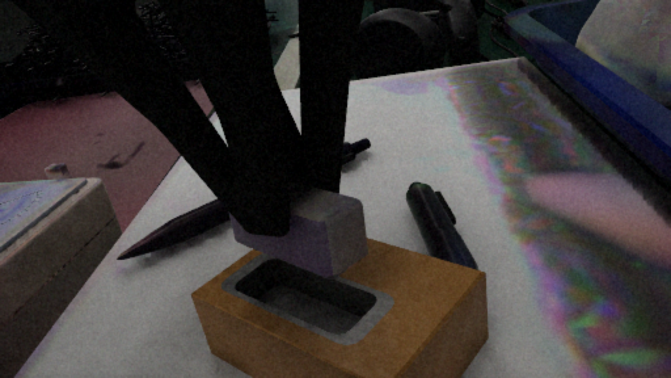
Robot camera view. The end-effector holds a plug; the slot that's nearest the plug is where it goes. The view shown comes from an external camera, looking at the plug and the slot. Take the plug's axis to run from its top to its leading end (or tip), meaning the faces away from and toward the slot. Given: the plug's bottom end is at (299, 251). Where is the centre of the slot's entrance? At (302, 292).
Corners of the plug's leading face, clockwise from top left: (234, 245), (273, 225), (371, 258), (331, 285)
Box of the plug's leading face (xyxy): [234, 225, 371, 285]
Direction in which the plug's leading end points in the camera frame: [0.13, 0.92, 0.36]
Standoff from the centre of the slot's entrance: 9.5 mm
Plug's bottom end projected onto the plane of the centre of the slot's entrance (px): (305, 281)
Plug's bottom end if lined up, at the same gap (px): (295, 262)
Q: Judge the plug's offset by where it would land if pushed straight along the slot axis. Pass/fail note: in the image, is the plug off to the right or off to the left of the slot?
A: Off to the right
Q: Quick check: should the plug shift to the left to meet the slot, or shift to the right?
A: It should shift to the left.
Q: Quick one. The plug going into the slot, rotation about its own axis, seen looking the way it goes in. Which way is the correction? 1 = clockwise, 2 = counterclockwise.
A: 2
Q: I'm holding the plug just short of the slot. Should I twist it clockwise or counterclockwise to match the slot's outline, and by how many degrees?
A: Counterclockwise, 4 degrees.
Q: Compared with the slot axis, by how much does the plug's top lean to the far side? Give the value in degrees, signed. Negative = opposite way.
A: 5
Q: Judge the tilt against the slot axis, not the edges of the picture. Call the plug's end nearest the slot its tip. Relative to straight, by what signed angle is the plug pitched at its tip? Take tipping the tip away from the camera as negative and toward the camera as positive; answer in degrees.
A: +5°
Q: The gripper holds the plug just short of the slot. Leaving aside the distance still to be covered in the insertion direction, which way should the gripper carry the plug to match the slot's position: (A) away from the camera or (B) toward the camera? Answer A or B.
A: B
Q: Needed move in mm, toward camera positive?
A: 4.2 mm
